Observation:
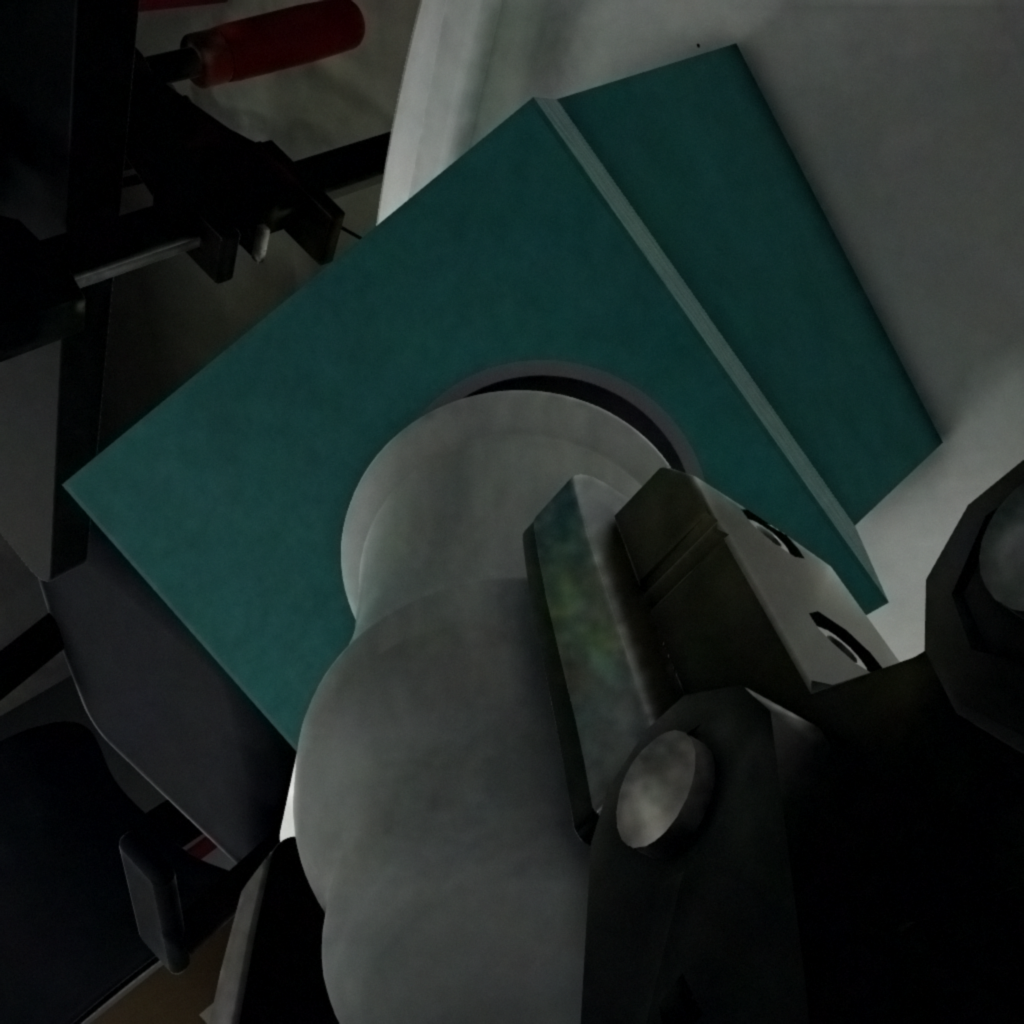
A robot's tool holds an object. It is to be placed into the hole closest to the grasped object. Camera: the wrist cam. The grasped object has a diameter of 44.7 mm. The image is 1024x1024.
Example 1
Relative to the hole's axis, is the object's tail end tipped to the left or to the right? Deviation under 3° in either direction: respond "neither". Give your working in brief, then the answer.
Leading end at (519, 557)
50 mm back along its center line: (521, 809)
If it were straight, that would be at (442, 786)
The difference has a component of 82.7 px to the right
At about 11.86 px/mm, that's 82.7 / 11.86 = 7.0 mm
Its tail end leans asin(7.0 / 50) = 8° that way, so its leading end points to the left
Answer: right

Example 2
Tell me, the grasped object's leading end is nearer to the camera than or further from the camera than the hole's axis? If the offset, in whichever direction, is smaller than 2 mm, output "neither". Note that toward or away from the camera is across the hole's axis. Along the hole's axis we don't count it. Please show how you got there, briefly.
Leading end at (519, 557), hole at (545, 519)
Gap along the axis ≈ 31.2 mm
Pushed straight in, it lands at (545, 479)
Its miss has a component of 37.8 px nearer to the camera
Scale that way ≈ 6.04 px/mm
Offset = 37.8 / 6.04 = 6.3 mm
Answer: nearer

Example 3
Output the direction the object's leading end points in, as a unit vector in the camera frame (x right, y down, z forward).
[0.00, -0.39, 0.92]
